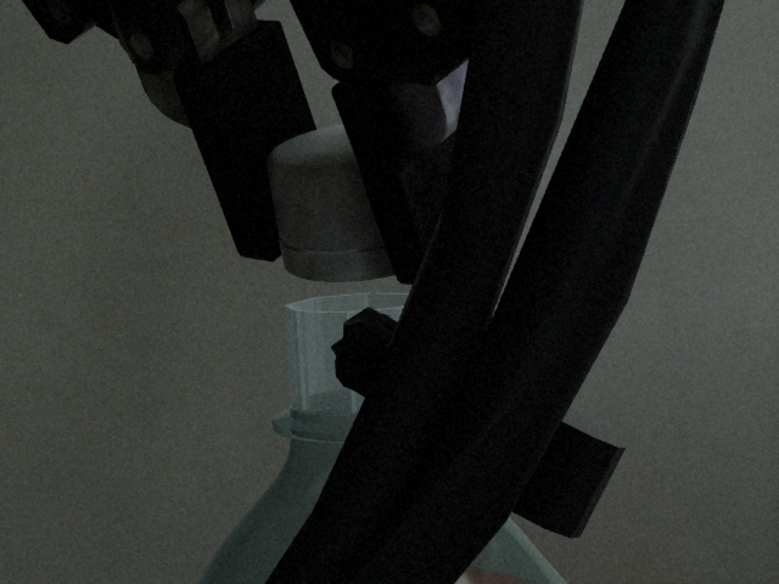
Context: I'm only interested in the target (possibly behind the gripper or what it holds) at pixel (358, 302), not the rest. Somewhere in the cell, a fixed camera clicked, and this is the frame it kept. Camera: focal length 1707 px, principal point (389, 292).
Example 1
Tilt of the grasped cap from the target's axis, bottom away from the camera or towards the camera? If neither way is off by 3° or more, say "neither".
away
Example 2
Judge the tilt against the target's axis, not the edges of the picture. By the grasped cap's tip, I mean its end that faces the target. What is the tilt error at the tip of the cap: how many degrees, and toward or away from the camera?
12° away from the camera
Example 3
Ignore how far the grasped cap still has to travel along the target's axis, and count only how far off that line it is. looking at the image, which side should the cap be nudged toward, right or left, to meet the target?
left
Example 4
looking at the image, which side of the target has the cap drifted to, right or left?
right
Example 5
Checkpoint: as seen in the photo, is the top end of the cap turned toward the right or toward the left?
left
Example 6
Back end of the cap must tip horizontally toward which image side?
Right
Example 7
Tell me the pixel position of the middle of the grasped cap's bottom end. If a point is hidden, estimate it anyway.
(372, 251)
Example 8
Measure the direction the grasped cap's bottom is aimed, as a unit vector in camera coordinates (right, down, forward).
[0.15, 0.93, 0.33]
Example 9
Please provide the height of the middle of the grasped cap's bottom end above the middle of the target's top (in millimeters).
8.6 mm
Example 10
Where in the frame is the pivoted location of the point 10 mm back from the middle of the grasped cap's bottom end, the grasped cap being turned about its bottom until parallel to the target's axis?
(369, 193)
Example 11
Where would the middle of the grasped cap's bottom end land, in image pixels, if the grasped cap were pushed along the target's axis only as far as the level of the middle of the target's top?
(374, 300)
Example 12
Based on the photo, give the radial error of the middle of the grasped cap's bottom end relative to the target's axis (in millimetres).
3.0 mm
